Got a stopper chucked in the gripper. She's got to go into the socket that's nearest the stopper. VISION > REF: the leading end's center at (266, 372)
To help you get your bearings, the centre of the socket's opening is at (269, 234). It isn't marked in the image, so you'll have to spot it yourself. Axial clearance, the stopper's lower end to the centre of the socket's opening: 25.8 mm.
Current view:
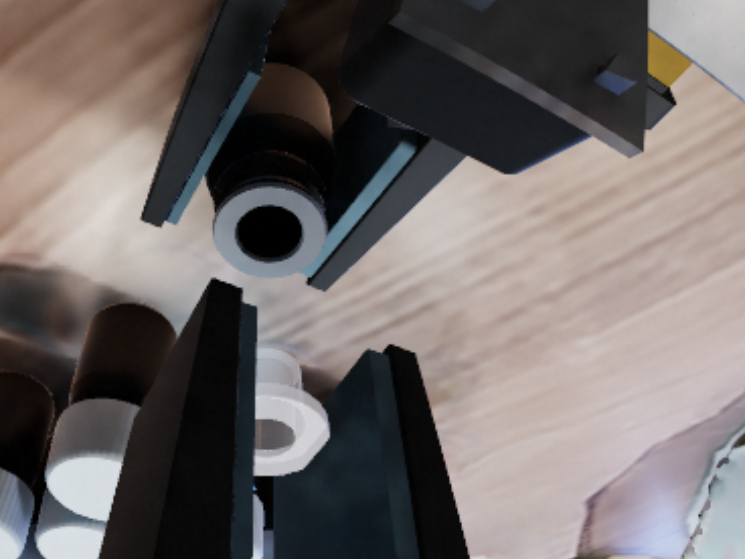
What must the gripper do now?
Move the stopper 6.0 mm to the near side. Then guide it straight in.
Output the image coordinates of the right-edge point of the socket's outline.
(302, 235)
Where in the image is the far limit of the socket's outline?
(269, 261)
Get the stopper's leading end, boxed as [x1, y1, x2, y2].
[231, 346, 301, 395]
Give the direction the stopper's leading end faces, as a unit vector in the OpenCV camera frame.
[-0.01, -0.61, 0.79]
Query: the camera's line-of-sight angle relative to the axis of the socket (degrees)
35°
